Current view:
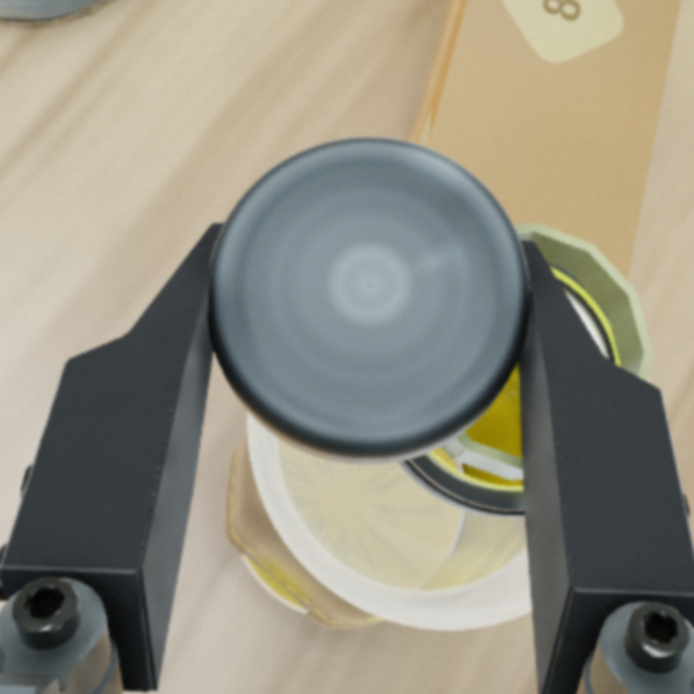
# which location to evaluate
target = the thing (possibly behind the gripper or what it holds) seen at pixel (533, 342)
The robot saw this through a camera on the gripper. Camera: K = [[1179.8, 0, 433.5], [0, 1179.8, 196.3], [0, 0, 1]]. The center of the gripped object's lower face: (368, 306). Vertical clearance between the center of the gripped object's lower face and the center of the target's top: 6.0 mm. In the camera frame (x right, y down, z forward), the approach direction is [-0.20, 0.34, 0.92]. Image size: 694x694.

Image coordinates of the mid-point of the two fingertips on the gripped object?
(373, 242)

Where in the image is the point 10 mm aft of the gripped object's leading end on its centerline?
(369, 290)

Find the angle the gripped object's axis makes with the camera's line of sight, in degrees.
12

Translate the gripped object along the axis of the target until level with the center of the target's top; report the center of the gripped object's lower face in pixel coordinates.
(362, 317)

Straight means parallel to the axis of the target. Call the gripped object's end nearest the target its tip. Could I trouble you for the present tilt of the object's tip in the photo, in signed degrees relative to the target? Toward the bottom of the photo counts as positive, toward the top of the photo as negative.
-3°

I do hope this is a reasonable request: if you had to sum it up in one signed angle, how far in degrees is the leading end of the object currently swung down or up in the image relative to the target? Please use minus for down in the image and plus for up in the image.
+3°

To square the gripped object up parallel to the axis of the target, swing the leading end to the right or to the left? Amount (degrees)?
8 deg left

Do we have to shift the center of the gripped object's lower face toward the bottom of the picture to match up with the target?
yes

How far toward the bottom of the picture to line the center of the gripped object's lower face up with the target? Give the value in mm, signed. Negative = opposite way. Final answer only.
2.5
